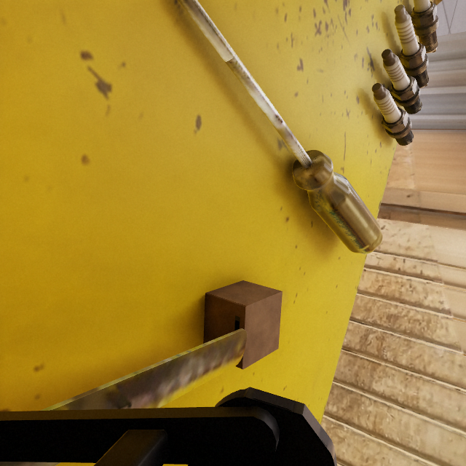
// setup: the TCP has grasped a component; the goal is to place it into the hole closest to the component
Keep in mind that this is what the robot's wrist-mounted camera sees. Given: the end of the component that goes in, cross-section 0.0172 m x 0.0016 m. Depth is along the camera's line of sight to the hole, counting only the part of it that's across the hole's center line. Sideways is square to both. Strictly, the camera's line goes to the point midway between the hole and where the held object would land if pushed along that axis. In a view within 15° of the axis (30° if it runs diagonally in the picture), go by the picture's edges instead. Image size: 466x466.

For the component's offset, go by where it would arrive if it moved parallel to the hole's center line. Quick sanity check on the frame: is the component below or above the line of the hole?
Below
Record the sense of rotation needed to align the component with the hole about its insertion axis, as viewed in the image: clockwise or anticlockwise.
anticlockwise
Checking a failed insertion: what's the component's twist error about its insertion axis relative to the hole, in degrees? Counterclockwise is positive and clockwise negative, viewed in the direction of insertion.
-4°
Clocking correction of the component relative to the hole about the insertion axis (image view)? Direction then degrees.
CCW 4 deg
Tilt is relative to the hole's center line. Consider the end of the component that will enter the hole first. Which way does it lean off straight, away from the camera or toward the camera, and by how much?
Away from the camera, 12°
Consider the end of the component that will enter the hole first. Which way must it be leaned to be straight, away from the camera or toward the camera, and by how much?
Toward the camera, 12°
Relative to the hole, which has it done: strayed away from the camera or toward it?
toward
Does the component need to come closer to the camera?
No.
